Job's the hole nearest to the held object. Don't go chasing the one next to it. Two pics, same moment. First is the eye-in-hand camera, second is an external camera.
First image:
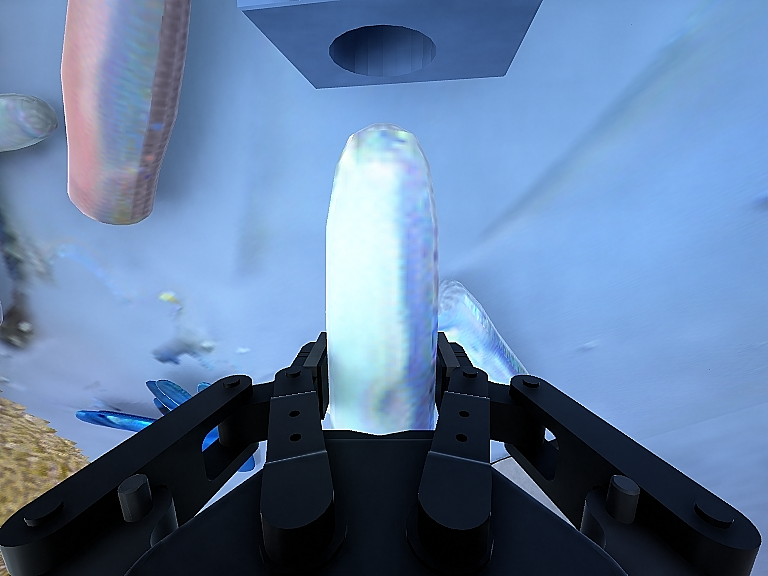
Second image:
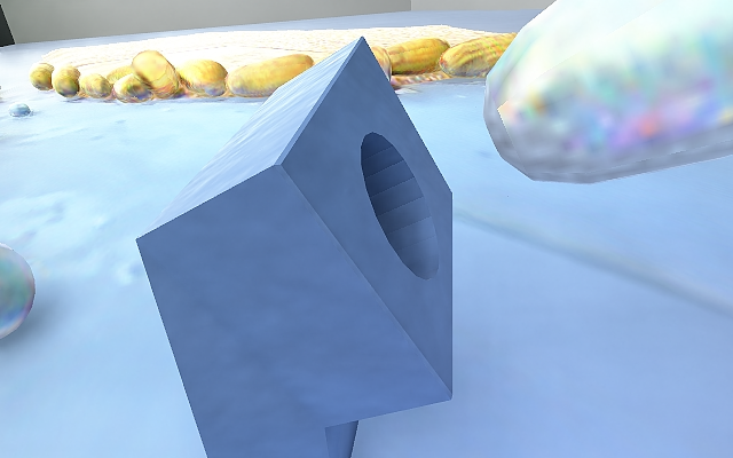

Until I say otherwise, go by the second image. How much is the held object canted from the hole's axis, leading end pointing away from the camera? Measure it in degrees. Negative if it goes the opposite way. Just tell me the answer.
0
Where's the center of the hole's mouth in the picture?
(403, 204)
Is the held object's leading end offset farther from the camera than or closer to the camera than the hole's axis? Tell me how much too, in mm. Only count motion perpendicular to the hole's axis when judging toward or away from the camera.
1.8 mm closer
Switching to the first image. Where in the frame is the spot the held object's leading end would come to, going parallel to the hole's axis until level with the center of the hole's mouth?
(382, 46)
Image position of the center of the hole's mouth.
(382, 54)
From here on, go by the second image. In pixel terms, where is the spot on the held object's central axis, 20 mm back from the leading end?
(587, 92)
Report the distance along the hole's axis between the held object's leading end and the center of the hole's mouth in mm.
26.0 mm
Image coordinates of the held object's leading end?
(493, 136)
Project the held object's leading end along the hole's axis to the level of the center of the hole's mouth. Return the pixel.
(391, 182)
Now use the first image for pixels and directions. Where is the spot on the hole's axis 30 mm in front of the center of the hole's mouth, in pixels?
(383, 142)
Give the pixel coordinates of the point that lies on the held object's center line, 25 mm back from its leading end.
(383, 198)
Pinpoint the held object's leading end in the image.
(383, 127)
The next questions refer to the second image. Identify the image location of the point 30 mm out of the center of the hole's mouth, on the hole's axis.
(522, 154)
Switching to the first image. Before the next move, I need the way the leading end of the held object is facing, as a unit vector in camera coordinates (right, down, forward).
[0.00, -0.98, -0.21]
